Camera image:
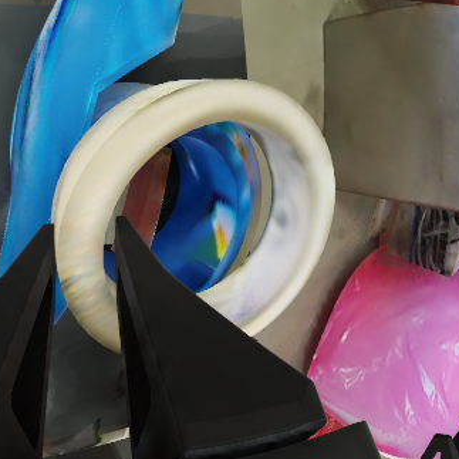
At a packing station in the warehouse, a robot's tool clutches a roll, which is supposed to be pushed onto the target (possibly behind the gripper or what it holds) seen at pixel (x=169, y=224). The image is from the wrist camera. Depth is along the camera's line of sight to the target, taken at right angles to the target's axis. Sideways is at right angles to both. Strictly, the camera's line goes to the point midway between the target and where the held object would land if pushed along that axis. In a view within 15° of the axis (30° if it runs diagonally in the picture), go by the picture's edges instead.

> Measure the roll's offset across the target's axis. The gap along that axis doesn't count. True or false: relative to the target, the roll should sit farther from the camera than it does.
True

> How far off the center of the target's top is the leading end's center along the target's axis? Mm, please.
16 mm

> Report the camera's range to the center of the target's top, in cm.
16.2 cm

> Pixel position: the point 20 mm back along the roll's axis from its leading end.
x=219, y=232

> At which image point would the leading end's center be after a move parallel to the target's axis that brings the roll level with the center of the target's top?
x=169, y=202

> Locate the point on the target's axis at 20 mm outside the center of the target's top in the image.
x=195, y=240

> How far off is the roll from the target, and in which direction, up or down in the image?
8 mm up

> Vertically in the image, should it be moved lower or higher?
Lower

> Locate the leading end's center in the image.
x=190, y=213
